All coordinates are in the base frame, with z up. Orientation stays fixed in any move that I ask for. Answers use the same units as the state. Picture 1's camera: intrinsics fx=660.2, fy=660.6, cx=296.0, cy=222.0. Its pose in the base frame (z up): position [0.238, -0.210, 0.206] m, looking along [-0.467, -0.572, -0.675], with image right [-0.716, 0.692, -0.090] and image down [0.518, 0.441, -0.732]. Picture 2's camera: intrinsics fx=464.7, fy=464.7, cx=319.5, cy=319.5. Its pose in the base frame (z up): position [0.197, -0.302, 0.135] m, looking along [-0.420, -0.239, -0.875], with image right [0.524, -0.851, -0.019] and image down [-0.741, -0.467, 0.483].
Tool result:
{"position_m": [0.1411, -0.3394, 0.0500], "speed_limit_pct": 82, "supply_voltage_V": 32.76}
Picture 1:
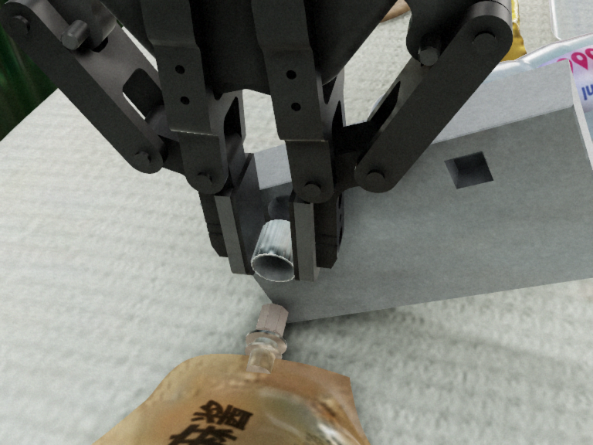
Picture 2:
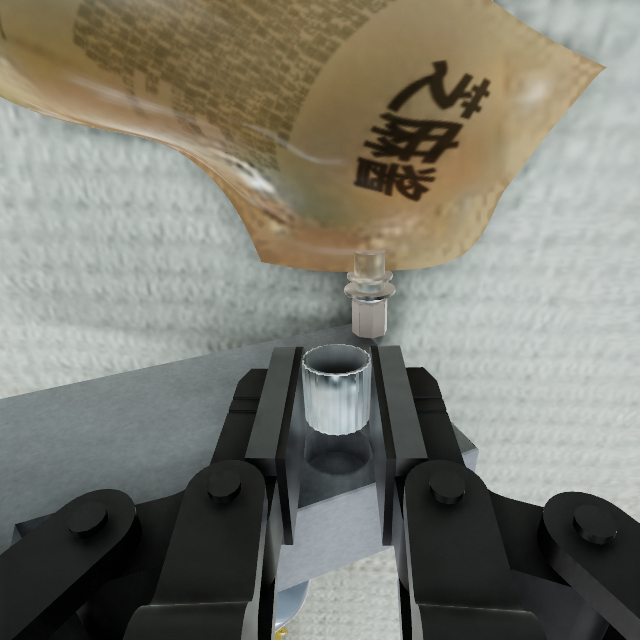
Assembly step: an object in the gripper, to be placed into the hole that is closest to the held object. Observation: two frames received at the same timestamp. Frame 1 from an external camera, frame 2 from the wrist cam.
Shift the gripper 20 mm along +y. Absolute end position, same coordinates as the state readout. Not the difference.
[0.1411, -0.3194, 0.0500]
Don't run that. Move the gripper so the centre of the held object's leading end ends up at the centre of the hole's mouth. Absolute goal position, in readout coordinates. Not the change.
[0.1328, -0.3445, 0.0501]
